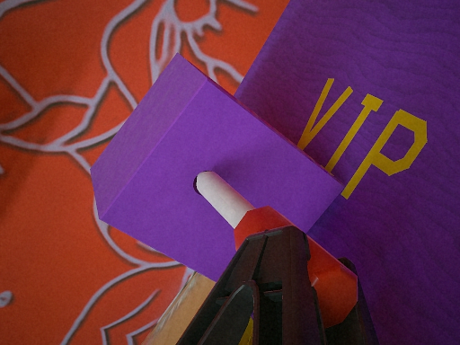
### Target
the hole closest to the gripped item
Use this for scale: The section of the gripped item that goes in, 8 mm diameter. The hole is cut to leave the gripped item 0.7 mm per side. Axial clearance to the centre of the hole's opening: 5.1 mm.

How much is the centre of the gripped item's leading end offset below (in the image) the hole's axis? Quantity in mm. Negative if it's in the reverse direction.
-5
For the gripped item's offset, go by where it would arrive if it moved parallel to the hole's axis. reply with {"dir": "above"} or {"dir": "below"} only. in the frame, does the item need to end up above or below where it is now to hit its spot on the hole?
{"dir": "below"}
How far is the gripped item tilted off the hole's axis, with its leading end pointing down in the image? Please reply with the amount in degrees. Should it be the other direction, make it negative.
4
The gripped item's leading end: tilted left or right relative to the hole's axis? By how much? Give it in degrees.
4° left
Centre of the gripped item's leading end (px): (202, 177)
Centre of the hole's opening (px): (206, 183)
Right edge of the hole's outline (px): (219, 181)
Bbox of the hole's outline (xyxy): [193, 170, 219, 195]
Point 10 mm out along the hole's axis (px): (214, 195)
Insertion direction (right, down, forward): [-0.30, -0.39, 0.87]
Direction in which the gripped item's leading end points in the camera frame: [-0.37, -0.31, 0.87]
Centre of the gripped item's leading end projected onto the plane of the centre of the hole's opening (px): (198, 171)
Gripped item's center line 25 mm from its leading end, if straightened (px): (224, 211)
